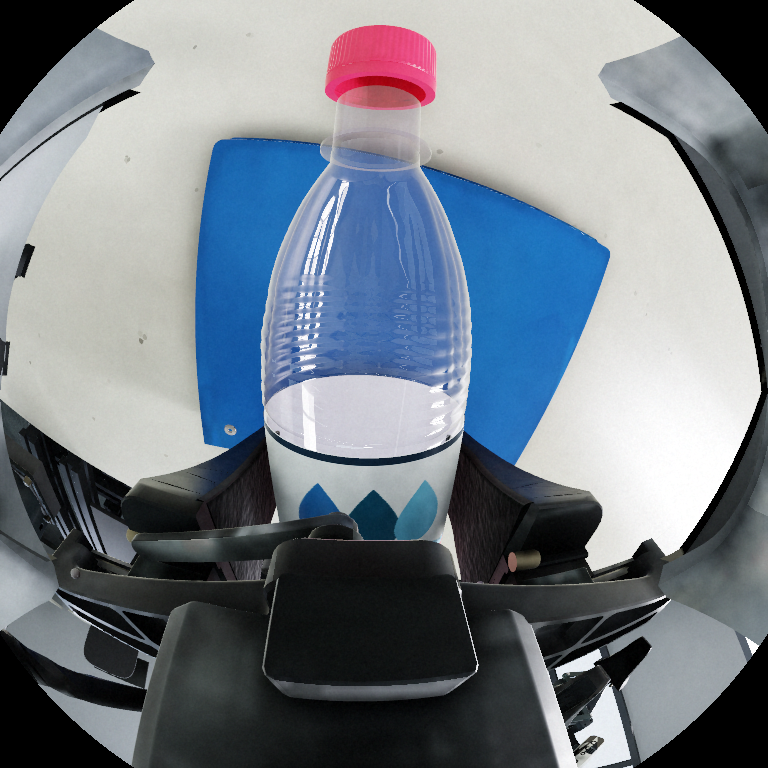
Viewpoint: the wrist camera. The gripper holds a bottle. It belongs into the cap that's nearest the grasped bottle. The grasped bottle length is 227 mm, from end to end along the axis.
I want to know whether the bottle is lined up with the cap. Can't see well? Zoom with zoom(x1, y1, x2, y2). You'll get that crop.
zoom(270, 60, 590, 380)
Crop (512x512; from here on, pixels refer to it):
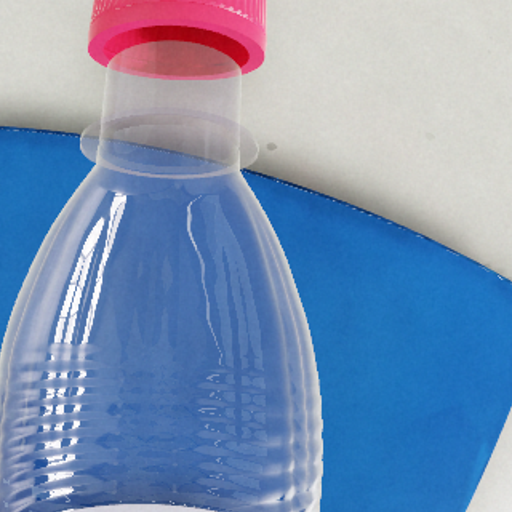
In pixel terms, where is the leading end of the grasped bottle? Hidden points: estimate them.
[174, 74]
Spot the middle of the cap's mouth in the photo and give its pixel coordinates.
[176, 53]
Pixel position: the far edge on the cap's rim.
[174, 76]
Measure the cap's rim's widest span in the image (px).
146 px
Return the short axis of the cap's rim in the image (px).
51 px
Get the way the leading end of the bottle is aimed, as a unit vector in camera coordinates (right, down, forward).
[0.05, -0.95, -0.32]
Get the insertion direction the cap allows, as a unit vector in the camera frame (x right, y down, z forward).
[0.06, -0.87, -0.49]
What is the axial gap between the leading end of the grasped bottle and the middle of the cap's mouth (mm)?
2.9 mm
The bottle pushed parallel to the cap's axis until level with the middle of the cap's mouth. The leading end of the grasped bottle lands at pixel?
[175, 62]
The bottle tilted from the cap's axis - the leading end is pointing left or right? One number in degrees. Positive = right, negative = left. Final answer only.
-0.2
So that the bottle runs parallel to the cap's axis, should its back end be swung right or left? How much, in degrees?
left, 0.2 deg
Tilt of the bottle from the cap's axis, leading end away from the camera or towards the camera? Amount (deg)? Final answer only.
away, 10.7 deg
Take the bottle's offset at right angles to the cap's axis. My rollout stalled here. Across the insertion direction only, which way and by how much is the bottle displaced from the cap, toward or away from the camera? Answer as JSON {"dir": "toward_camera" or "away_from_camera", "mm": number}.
{"dir": "away_from_camera", "mm": 4.8}
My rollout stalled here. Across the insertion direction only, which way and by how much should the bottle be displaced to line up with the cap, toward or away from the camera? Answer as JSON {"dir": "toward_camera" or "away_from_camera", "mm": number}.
{"dir": "toward_camera", "mm": 4.8}
